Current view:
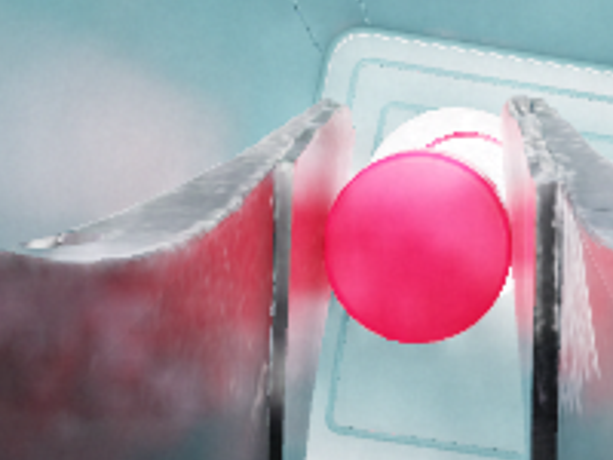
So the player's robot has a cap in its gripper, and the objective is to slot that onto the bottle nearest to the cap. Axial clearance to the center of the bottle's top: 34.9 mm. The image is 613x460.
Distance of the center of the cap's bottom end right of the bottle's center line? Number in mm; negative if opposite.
-10.2
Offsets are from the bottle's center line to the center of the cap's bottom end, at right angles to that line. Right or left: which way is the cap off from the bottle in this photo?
It's off to the left.
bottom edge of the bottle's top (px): (469, 248)
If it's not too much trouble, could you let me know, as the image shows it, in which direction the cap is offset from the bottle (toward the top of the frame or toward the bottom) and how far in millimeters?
Toward the bottom of the frame, 10.0 mm
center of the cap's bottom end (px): (423, 235)
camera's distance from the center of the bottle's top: 17.2 cm
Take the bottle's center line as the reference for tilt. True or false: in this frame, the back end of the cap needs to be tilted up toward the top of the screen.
True
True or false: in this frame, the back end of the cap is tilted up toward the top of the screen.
False
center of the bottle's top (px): (469, 191)
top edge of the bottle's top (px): (469, 137)
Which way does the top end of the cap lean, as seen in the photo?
Left
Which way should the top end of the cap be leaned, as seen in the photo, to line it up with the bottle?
Right
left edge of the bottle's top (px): (414, 191)
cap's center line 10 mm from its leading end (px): (418, 244)
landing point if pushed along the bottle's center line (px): (424, 236)
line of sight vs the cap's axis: 9.5°
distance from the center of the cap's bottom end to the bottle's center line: 14.3 mm
